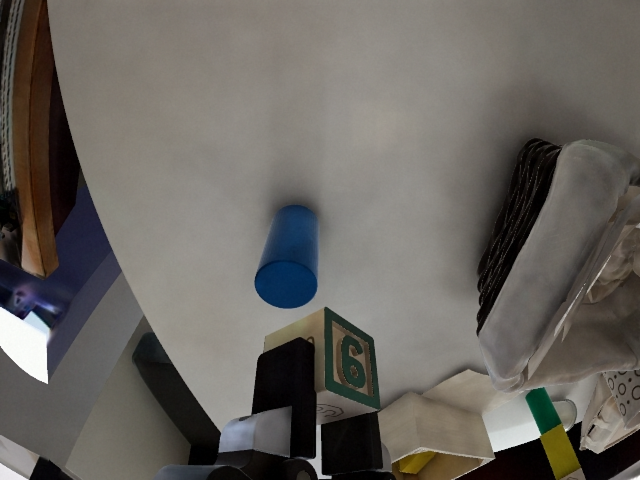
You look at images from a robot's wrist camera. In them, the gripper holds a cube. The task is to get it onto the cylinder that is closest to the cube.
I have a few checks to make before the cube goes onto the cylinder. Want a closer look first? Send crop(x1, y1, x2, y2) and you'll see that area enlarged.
crop(220, 220, 450, 450)
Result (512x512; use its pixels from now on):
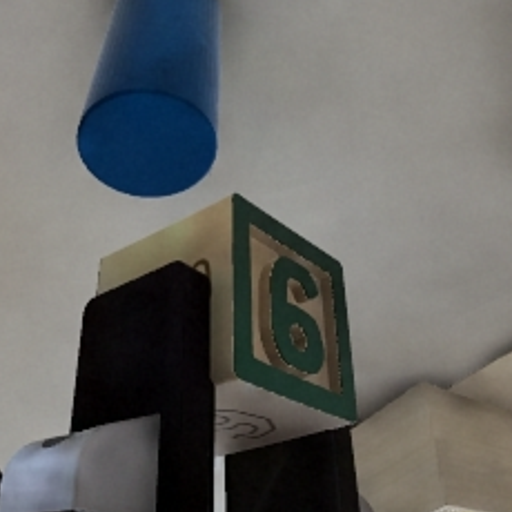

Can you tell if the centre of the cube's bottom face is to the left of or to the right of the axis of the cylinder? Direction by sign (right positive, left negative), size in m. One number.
+0.0158

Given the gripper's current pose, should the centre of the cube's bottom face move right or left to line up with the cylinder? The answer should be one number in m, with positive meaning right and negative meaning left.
-0.0158

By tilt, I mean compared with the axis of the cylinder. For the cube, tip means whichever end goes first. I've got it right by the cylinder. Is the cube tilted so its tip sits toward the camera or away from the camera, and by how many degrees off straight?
Tip toward the camera, 12°

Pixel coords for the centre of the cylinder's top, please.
[146, 148]

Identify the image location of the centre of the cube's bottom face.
[222, 261]

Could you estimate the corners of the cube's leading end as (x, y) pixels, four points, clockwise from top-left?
[100, 255], [233, 189], [342, 263], [214, 315]

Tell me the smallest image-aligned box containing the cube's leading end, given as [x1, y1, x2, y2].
[100, 189, 342, 315]

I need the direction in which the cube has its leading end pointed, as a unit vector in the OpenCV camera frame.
[0.00, -0.67, 0.74]

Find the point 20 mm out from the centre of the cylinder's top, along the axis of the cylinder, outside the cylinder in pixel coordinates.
[136, 215]

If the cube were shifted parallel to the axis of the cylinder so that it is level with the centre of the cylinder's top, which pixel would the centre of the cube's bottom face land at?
[223, 156]

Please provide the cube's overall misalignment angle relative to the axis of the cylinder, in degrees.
12
